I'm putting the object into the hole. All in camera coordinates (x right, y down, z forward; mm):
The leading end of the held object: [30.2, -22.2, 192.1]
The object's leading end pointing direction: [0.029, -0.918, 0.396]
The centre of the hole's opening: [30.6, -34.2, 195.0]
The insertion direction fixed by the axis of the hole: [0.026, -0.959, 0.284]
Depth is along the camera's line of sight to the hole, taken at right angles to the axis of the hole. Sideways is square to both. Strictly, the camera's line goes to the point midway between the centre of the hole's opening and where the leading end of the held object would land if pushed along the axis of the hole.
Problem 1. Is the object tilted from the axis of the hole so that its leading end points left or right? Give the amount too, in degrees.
1° left
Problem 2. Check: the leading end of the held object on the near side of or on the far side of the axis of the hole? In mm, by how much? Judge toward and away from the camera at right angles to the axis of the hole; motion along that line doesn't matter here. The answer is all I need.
0.6 mm to the far side
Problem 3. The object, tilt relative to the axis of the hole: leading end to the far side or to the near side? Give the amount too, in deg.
7° to the far side
